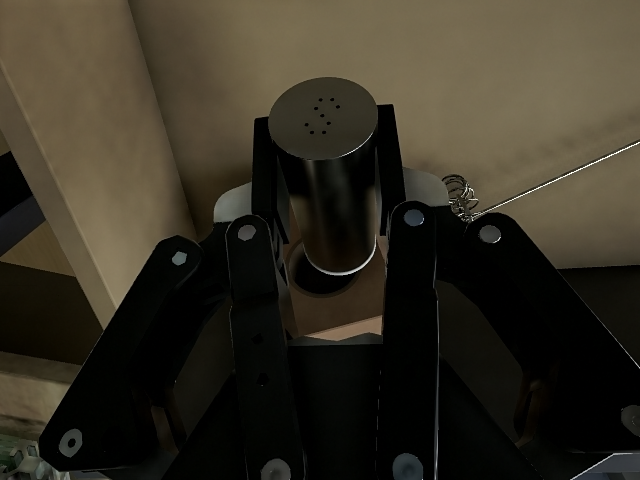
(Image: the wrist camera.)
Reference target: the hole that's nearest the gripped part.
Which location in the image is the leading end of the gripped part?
(339, 242)
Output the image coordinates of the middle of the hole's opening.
(323, 262)
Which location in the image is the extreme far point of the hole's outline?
(318, 234)
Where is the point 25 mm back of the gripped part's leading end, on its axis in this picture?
(335, 214)
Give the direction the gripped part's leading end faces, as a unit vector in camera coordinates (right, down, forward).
[0.11, 0.46, 0.88]
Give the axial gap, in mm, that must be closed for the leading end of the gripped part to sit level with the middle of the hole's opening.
16.2 mm
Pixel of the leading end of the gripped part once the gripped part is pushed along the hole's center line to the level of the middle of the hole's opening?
(342, 260)
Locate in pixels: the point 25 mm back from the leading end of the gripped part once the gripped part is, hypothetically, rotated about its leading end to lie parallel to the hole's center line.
(334, 209)
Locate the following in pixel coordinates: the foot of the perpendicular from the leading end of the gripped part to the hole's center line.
(319, 244)
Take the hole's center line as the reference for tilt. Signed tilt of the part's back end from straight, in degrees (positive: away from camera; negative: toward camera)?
-5.9°
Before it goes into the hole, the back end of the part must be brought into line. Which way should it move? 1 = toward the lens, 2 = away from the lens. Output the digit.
2
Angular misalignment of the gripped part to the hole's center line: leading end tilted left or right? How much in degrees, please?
0.1 degrees left
